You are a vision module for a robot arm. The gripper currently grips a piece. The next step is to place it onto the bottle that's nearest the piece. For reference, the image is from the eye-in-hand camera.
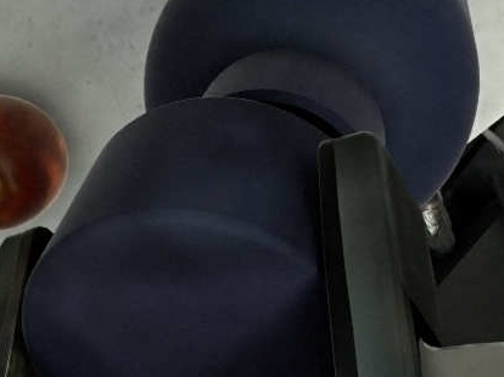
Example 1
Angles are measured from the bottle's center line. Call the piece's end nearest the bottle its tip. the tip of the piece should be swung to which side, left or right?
right
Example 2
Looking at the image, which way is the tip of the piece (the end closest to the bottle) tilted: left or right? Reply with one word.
left
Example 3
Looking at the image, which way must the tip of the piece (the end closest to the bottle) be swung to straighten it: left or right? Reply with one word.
right
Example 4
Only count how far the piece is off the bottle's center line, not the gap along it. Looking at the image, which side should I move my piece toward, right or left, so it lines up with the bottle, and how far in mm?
Right, 3.9 mm
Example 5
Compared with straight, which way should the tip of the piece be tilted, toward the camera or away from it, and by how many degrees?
Away from the camera, 4°
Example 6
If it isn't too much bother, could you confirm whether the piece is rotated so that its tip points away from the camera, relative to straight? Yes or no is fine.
No
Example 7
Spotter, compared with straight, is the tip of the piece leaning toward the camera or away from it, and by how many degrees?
Toward the camera, 4°
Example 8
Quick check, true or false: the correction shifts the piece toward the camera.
False
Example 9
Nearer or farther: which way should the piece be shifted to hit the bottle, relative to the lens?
Farther
